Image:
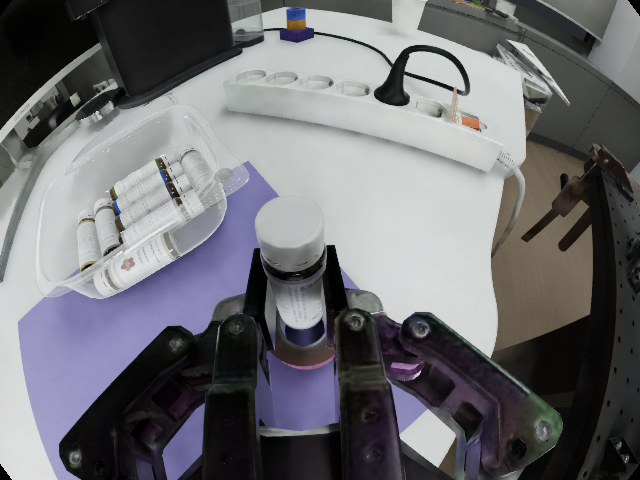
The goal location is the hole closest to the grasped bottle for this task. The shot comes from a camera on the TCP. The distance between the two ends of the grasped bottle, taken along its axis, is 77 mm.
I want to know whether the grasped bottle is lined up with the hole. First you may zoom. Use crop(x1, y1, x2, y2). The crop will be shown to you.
crop(230, 220, 390, 380)
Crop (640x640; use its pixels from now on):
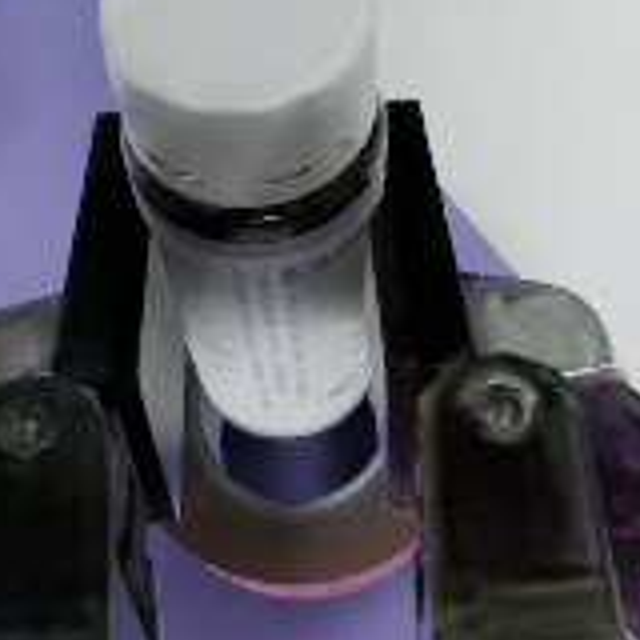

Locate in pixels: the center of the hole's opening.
(295, 409)

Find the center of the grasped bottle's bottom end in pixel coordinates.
(287, 363)

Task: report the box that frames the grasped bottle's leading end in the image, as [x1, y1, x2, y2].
[201, 286, 372, 444]

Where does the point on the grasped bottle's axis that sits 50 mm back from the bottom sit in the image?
(260, 177)

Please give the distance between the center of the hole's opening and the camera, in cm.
15.5 cm

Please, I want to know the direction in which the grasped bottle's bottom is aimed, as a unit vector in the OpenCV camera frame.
[-0.01, 0.58, 0.81]

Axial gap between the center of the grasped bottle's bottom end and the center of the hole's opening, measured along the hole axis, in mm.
Can't tell exactly from nearly end-on: roughly 0 to 11 mm. A look from the side would help.

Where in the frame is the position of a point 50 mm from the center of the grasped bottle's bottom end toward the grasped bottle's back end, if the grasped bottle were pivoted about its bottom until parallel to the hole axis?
(258, 217)

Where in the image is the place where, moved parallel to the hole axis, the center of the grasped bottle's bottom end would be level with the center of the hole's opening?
(290, 380)

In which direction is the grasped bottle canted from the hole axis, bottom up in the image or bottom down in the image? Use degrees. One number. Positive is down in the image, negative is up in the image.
4.8

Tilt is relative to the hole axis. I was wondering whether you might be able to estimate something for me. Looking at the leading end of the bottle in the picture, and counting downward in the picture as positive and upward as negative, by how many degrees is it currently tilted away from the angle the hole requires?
+4.8°

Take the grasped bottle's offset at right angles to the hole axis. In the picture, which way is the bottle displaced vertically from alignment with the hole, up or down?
Up

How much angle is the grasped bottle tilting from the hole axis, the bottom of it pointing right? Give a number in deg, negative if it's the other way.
0.0

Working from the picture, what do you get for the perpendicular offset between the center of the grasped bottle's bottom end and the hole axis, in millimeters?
4.4 mm
